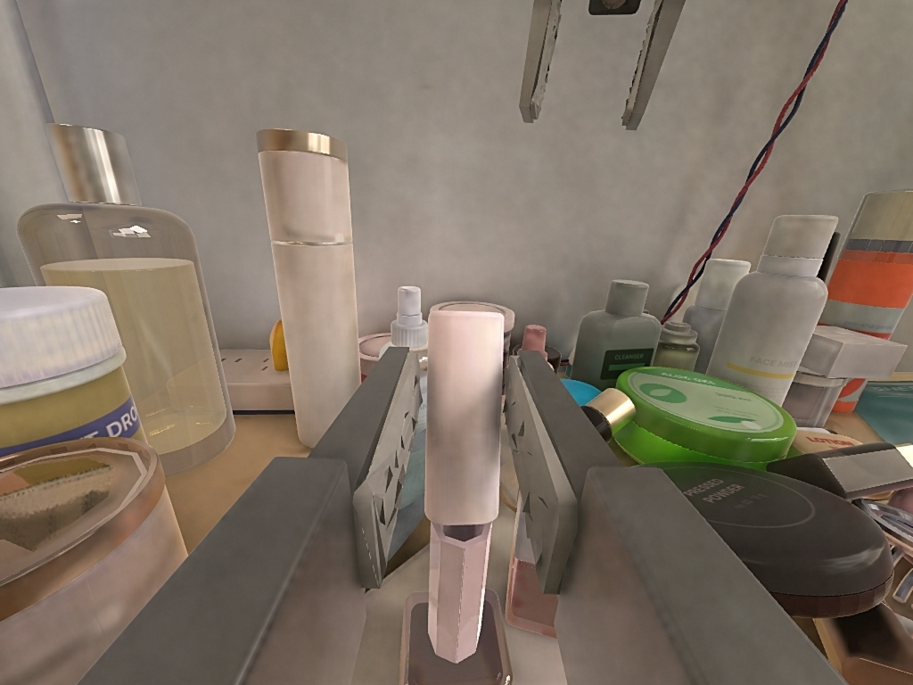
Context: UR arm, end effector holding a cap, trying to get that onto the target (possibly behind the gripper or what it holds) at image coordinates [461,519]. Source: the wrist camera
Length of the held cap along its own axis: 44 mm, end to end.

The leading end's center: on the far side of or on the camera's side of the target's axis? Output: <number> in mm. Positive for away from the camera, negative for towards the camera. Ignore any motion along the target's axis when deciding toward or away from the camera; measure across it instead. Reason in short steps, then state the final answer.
Leading end at (460, 504), target at (461, 519)
Gap along the axis ≈ 4.1 mm
Pushed straight on, it lands at (459, 518)
Its miss has a component of 0.8 px away from the camera
Scale that way ≈ 3.65 px/mm
Offset = 0.8 / 3.65 = 0.2 mm
=> 0.2
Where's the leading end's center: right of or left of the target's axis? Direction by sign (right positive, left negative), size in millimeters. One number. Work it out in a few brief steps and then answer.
Leading end at (460, 504), target at (461, 519)
Gap along the axis ≈ 4.1 mm
Pushed straight on, it lands at (459, 518)
Its miss has a component of 2.5 px left
Scale that way ≈ 4.33 px/mm
Offset = 2.5 / 4.33 = 0.6 mm
=> -0.6
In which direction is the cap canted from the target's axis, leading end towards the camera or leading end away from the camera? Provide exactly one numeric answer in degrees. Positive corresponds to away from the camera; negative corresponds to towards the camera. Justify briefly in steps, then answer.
If it were straight, the cap would be seen about 44° from end-on
It's seen about 61° from end-on
Its tail end leans 61 - 44 = 17° away from the camera, so its leading end points towards the camera
=> -17
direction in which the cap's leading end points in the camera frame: [-0.02, 1.00, 0.04]
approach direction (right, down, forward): [-0.04, 0.94, 0.34]
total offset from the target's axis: 0.6 mm
